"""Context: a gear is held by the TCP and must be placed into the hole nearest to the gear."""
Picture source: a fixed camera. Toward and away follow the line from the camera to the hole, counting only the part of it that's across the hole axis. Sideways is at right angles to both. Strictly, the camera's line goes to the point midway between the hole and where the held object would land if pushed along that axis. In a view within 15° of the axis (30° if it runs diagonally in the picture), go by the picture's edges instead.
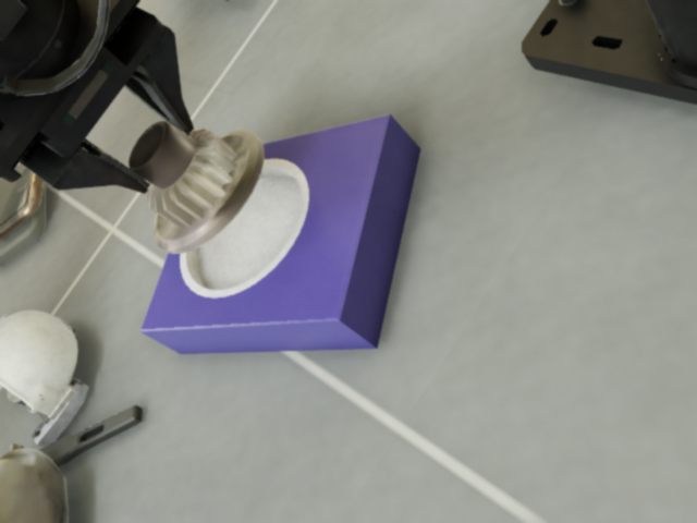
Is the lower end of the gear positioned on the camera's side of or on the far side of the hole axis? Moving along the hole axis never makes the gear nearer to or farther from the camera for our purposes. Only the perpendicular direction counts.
far side
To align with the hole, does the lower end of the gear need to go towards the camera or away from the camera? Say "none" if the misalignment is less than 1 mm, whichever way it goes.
towards
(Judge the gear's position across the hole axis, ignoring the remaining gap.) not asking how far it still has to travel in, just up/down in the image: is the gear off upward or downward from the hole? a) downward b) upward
b
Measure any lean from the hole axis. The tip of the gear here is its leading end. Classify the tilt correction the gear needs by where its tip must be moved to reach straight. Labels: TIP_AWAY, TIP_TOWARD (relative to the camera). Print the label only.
TIP_AWAY
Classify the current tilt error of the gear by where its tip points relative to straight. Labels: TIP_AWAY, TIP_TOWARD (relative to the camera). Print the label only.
TIP_TOWARD
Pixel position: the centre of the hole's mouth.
[241, 226]
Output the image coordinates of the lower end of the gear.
[212, 194]
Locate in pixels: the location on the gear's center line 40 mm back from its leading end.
[155, 150]
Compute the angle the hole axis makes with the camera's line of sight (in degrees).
54 degrees
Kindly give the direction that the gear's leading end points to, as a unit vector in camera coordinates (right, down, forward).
[0.63, 0.52, 0.58]
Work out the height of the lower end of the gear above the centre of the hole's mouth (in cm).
2.29 cm
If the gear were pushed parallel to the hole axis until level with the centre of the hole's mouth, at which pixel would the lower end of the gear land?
[239, 216]
